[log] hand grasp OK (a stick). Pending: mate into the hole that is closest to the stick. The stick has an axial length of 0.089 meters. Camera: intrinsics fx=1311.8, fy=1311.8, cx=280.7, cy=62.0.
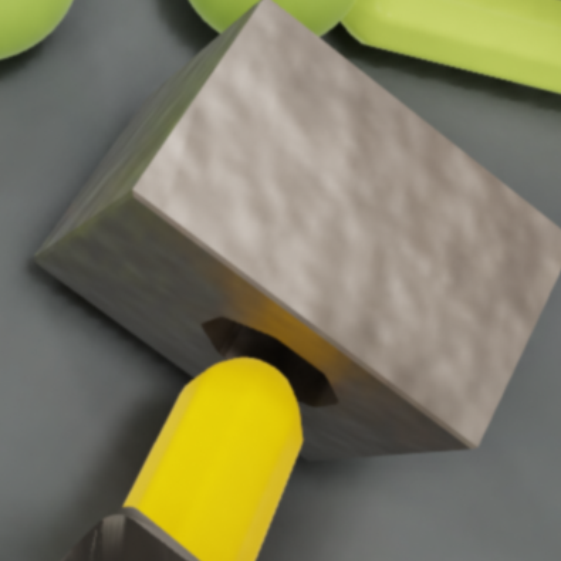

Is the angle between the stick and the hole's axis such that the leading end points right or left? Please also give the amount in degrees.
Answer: 4.5 degrees left
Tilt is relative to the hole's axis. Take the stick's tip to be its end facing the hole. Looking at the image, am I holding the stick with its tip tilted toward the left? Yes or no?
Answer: Yes
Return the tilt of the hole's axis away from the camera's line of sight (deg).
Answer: 73.0
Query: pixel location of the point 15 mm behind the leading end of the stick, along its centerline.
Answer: (220,463)
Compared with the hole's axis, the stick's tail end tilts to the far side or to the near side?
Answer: Near side
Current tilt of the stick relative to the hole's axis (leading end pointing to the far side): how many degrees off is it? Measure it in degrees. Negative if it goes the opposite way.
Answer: 20.5
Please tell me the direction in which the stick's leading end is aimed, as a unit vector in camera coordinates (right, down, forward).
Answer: [0.33, -0.57, 0.76]
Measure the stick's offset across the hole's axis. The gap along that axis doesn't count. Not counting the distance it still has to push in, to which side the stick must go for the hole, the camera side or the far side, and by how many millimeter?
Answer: To the camera side, 2 mm.
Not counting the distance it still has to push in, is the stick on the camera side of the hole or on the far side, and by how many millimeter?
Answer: On the far side, 2 mm.
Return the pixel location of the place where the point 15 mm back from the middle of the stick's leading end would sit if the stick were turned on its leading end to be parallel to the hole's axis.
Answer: (205,472)
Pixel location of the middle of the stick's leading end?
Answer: (257,382)
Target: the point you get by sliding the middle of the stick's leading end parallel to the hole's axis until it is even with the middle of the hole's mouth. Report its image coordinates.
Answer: (266,366)
